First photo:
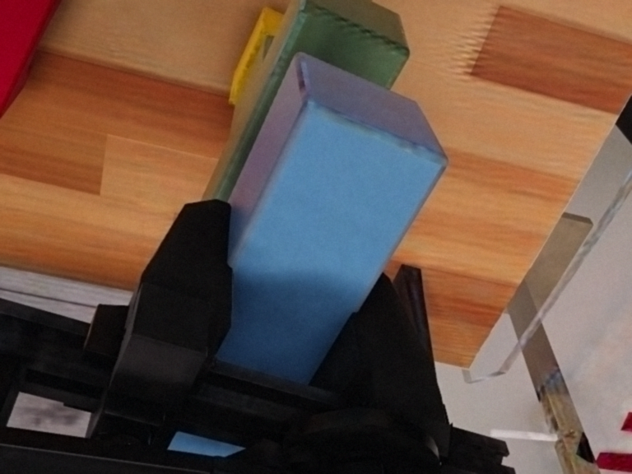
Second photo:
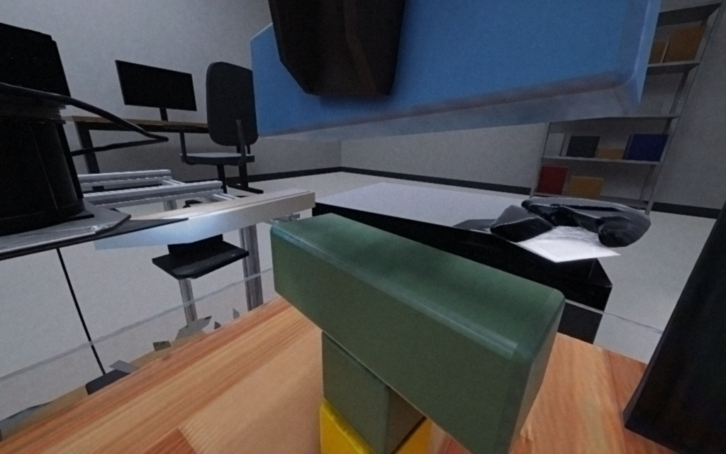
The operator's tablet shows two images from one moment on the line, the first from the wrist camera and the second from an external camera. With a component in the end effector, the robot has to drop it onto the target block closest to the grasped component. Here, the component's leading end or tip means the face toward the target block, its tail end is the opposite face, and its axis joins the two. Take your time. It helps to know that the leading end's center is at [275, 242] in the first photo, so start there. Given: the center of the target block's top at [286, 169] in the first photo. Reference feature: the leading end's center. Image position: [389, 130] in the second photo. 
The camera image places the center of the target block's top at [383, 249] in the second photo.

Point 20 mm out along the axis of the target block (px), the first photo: [285, 209]
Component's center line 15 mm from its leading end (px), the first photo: [277, 279]
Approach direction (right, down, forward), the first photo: [-0.02, -0.59, 0.81]
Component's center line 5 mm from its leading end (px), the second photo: [389, 108]
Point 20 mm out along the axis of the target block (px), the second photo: [387, 181]
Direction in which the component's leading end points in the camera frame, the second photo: [0.00, 0.97, 0.23]
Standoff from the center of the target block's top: 33.3 mm
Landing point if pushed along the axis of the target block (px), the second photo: [382, 252]
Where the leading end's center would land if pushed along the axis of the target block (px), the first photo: [279, 170]
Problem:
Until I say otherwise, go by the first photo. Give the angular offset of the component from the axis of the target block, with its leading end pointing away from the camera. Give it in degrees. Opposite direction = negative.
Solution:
4
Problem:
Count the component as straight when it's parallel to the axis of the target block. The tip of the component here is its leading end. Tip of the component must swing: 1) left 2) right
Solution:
2
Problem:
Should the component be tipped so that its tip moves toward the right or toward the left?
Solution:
Its tip should move toward the right.
